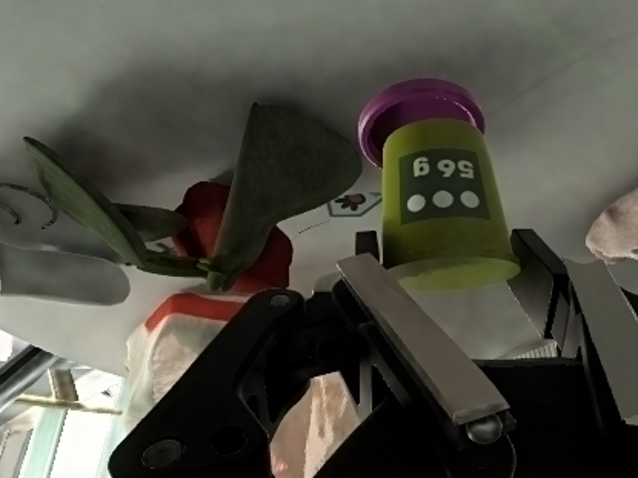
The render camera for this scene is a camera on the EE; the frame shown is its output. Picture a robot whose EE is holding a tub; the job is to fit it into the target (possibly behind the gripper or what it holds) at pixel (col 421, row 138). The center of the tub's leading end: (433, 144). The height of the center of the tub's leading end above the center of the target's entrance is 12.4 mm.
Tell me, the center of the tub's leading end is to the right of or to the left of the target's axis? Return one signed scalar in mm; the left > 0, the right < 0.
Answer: -4.2
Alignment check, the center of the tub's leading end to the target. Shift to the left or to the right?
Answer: Left
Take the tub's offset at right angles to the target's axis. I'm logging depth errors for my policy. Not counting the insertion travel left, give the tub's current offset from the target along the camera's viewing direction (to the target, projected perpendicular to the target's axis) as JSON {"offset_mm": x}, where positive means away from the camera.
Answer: {"offset_mm": -9.9}
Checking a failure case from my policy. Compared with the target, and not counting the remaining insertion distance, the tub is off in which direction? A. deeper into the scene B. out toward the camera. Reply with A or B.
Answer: B
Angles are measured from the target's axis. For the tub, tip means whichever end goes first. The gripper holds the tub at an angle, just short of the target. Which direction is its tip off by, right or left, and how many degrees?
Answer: Right, 2 degrees
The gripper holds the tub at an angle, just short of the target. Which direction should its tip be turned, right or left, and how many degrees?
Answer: Left, 2 degrees
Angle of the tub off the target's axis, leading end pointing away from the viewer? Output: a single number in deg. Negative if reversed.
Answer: -13
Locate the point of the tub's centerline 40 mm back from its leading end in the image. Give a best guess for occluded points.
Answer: (441, 249)
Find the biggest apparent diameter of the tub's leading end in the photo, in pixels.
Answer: 102 px
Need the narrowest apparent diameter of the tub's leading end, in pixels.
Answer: 49 px
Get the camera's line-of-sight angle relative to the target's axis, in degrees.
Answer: 48 degrees
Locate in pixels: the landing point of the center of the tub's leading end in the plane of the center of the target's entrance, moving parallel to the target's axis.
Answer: (430, 119)
